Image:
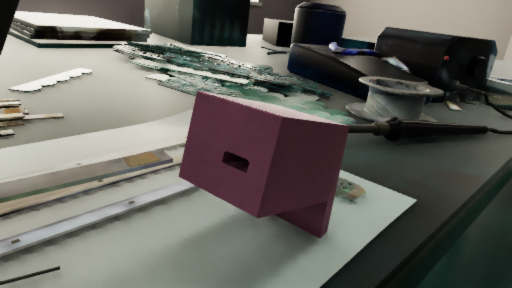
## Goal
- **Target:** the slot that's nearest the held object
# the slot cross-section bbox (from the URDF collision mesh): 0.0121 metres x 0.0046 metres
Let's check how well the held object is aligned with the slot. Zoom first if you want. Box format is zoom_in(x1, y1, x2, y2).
zoom_in(30, 28, 290, 288)
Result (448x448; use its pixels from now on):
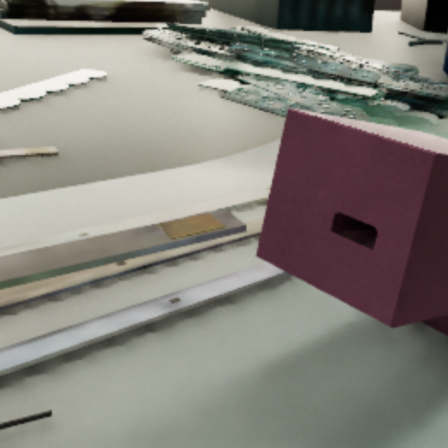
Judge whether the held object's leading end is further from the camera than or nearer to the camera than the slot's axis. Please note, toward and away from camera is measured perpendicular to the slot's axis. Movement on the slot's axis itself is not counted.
further
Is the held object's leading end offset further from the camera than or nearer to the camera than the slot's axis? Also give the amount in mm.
7.7 mm further
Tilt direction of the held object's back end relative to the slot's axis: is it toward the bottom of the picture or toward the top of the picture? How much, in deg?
11 degrees down
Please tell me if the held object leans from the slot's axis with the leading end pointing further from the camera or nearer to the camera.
nearer
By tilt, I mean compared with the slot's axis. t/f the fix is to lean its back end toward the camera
true
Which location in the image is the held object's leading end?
(235, 220)
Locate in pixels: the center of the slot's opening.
(353, 229)
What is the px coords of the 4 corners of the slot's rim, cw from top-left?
(335, 210), (378, 228), (373, 250), (330, 231)
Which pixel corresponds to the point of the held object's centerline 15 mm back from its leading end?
(152, 238)
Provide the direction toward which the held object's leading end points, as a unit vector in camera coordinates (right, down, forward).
[0.79, -0.19, 0.58]
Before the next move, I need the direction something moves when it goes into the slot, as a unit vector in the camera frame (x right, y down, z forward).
[0.60, 0.01, 0.80]
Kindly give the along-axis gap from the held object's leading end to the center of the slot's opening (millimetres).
24.4
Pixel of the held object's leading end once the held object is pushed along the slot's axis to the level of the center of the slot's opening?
(326, 218)
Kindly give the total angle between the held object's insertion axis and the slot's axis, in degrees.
21
